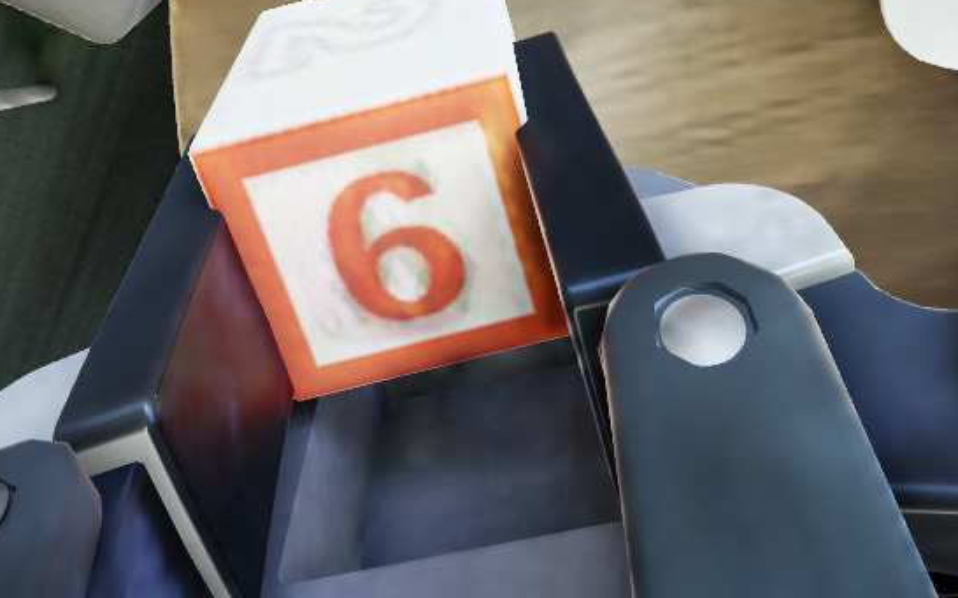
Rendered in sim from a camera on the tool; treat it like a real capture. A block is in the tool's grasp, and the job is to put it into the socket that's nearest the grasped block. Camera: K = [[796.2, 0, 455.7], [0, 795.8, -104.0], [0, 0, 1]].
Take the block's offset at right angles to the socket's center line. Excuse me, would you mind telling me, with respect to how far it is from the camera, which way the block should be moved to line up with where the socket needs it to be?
Nearer the camera
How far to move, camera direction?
11.6 mm toward the camera.
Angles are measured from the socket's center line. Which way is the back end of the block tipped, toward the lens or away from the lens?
Toward the lens
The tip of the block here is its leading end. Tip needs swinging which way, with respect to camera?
Toward the camera.
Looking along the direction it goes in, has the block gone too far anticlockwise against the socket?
Yes
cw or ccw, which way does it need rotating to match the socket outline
cw
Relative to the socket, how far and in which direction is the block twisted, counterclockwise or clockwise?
It's twisted 2° counterclockwise.
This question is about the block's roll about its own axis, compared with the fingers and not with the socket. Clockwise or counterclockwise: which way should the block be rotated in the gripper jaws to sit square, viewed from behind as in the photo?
Counterclockwise
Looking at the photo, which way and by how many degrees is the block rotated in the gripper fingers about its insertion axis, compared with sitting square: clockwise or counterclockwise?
clockwise, 3°
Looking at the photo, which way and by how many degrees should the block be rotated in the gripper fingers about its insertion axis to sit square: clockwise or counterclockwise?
counterclockwise, 3°
